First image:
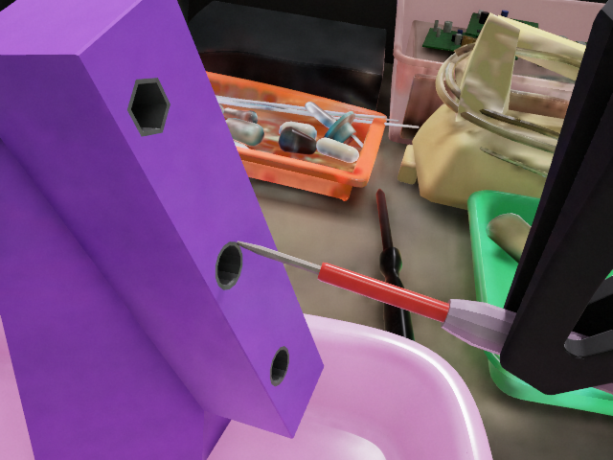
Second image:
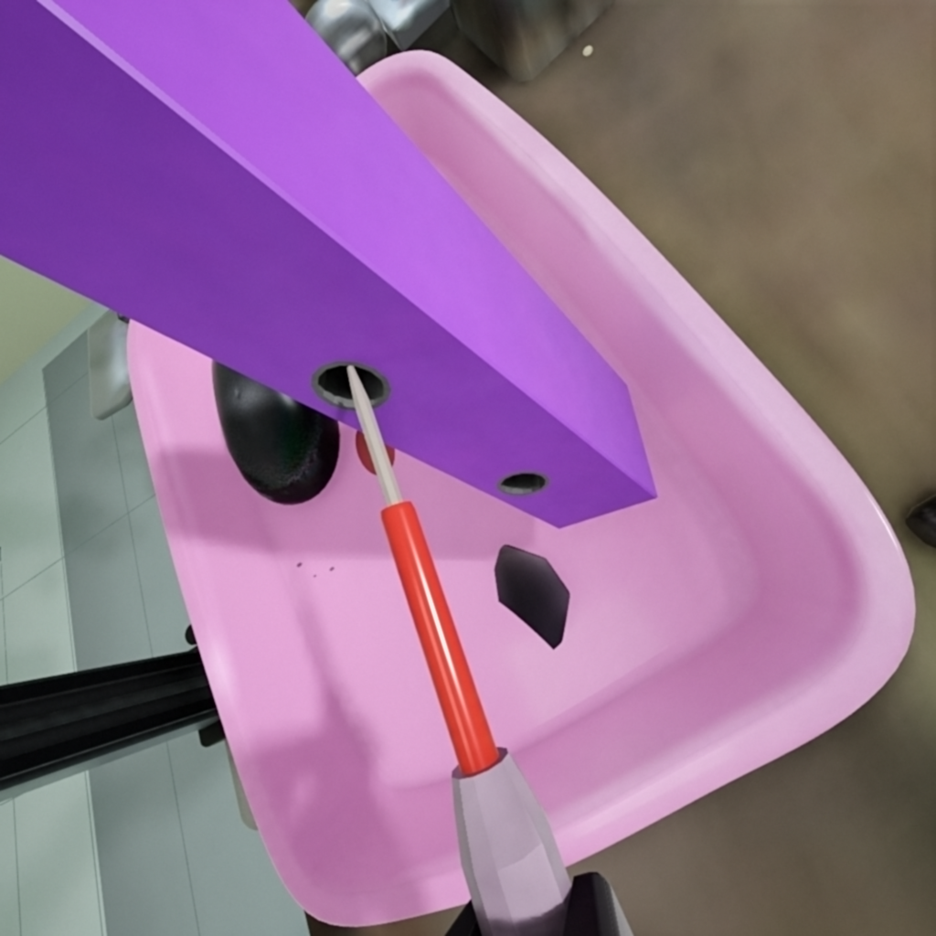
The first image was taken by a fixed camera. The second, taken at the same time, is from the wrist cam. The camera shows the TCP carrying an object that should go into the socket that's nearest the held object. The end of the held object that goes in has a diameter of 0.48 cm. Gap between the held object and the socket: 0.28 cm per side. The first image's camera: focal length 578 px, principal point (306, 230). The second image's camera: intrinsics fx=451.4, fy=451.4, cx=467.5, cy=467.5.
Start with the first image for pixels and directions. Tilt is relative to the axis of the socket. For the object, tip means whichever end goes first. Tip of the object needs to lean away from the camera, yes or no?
Yes

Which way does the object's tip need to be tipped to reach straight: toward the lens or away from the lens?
Away from the lens, by 20°.

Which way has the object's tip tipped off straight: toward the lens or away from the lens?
Toward the lens, by 20°.

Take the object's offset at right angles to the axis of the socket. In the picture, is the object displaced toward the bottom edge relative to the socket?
No

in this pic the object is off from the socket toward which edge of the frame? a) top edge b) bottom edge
a

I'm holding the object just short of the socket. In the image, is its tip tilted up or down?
Up

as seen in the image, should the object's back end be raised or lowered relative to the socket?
it should be raised.
